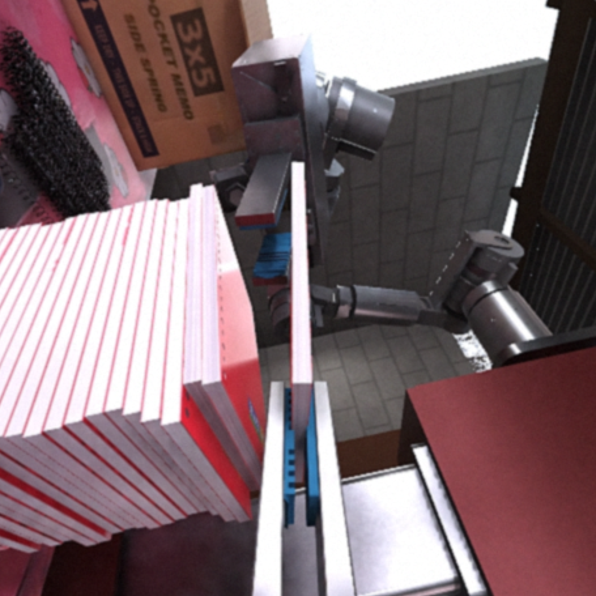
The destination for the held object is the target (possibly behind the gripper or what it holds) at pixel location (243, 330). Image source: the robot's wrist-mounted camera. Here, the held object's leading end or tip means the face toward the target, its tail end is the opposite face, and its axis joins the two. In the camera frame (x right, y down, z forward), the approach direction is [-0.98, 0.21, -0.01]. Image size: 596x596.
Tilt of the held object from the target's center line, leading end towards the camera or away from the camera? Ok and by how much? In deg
0 degrees

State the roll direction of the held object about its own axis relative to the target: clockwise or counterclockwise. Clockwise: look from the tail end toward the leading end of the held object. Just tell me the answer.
Counterclockwise

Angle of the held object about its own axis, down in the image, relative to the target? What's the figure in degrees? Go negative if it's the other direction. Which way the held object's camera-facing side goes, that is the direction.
5

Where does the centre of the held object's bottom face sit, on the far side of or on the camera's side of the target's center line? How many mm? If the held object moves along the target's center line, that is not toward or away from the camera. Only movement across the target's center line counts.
Hard to tell from this view: probably between 17 mm to the camera's side and 4 mm to the far side. A closer look or another angle would help.
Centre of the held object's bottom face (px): (291, 318)
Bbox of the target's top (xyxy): [213, 183, 275, 493]
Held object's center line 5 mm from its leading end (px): (301, 318)
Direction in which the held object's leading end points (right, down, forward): [-1.00, -0.01, -0.05]
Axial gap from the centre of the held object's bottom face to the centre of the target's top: 23 mm
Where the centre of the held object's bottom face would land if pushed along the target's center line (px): (242, 328)
